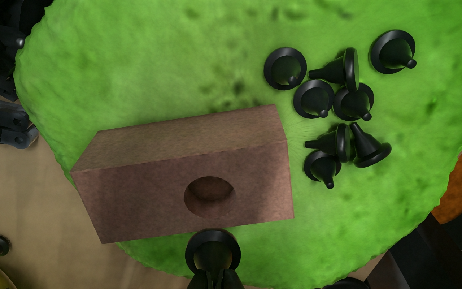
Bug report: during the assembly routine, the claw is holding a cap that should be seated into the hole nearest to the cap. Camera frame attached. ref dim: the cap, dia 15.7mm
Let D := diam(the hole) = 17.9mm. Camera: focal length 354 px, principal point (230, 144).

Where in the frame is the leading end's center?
(213, 250)

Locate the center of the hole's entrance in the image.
(210, 198)

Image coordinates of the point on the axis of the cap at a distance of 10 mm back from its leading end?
(212, 271)

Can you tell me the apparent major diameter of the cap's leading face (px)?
55 px

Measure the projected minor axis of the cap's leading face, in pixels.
48 px

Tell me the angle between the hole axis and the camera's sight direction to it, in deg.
37°

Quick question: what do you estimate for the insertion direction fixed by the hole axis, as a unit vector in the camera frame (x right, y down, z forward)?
[-0.02, -0.48, 0.88]

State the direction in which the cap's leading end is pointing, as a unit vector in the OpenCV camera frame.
[-0.03, -0.27, 0.96]

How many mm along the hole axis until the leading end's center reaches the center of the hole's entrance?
22.2 mm

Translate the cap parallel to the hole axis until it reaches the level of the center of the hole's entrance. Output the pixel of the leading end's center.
(215, 202)

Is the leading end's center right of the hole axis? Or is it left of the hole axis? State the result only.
right

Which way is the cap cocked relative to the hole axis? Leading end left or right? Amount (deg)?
0°

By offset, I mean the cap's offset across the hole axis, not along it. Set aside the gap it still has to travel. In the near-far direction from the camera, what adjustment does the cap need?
Move it nearer the camera.

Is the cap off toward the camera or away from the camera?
away from the camera

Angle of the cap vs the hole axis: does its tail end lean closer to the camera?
yes

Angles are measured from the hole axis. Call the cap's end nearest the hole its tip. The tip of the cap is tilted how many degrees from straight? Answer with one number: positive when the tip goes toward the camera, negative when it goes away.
-13°
